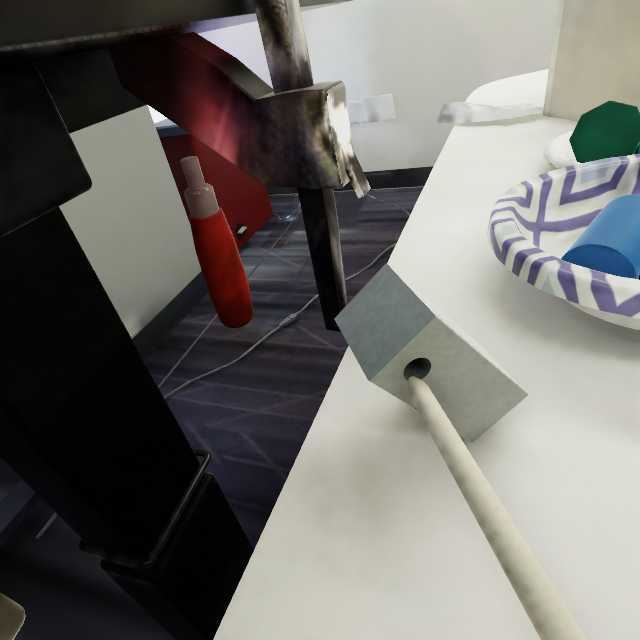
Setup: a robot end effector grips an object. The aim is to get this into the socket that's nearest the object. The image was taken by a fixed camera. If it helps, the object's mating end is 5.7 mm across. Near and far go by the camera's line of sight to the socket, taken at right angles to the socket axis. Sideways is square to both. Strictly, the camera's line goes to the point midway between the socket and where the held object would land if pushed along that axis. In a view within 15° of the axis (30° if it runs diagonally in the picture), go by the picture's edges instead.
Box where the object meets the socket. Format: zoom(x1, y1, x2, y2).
zoom(380, 350, 480, 450)
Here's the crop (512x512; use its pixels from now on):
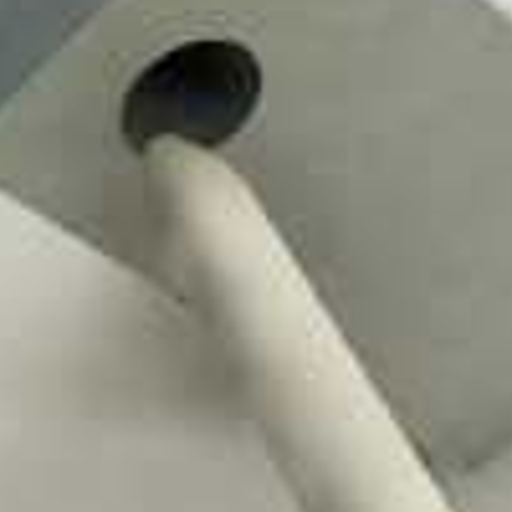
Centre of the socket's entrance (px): [191, 101]
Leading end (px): [163, 149]
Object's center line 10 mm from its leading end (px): [230, 265]
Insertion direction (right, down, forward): [-0.26, -0.53, 0.81]
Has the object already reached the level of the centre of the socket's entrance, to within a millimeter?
Yes
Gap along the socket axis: 1 mm
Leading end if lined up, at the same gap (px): [196, 109]
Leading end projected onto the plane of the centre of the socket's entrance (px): [158, 141]
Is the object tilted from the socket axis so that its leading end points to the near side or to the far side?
Far side
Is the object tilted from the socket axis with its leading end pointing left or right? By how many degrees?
3° right
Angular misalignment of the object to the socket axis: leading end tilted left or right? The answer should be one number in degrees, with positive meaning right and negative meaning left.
3
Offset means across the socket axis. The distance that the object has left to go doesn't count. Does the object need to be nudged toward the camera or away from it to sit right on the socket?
Toward it
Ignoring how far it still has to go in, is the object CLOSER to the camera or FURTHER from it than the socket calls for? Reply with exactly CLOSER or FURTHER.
FURTHER
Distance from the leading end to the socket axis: 3 mm
